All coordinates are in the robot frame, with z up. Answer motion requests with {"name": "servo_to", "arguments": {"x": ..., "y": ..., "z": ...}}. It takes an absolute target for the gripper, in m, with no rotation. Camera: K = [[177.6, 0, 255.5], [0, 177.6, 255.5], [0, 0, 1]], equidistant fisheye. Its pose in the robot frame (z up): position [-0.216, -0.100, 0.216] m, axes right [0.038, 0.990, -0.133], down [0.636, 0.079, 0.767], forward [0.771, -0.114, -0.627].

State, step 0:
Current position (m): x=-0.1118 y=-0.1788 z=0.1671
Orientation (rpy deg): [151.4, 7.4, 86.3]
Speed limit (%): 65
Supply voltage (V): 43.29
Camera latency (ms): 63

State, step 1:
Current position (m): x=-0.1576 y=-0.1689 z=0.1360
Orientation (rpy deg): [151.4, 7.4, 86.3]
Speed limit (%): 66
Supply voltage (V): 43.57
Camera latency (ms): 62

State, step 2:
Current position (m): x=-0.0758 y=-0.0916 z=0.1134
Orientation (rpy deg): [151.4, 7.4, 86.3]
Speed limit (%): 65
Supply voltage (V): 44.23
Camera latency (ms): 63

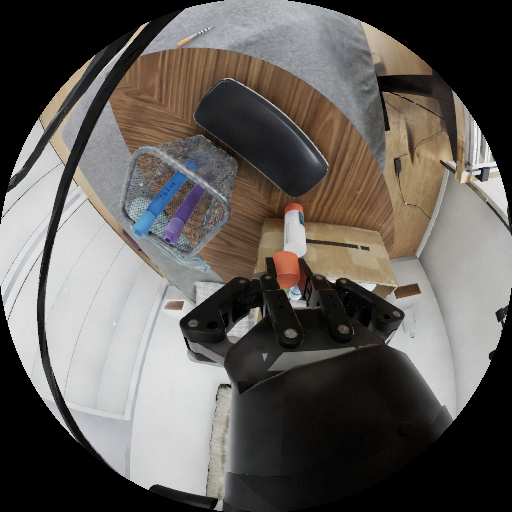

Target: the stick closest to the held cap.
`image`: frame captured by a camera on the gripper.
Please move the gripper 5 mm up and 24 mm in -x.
{"name": "servo_to", "arguments": {"x": -0.0998, "y": -0.0916, "z": 0.1184}}
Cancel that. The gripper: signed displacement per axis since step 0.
x=0.0360 y=0.0872 z=-0.0537
